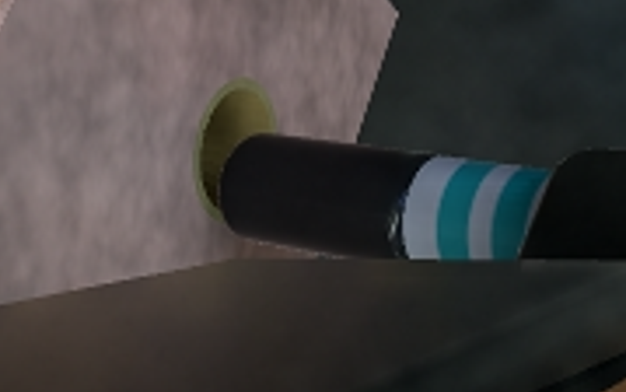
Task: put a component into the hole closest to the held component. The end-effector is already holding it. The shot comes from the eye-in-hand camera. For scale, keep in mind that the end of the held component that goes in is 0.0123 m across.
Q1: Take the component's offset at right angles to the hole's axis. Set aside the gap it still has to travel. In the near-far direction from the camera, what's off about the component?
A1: It's too near the camera.
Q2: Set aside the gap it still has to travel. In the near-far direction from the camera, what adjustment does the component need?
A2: Move it farther from the camera.
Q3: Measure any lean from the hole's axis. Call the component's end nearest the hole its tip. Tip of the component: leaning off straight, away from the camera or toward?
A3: Away
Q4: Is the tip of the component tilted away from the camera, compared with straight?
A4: Yes
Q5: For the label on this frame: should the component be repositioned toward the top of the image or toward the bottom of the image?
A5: Top
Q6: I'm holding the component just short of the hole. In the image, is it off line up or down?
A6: down
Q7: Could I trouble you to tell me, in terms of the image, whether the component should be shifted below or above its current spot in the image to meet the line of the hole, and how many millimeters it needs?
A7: Above, 4 mm
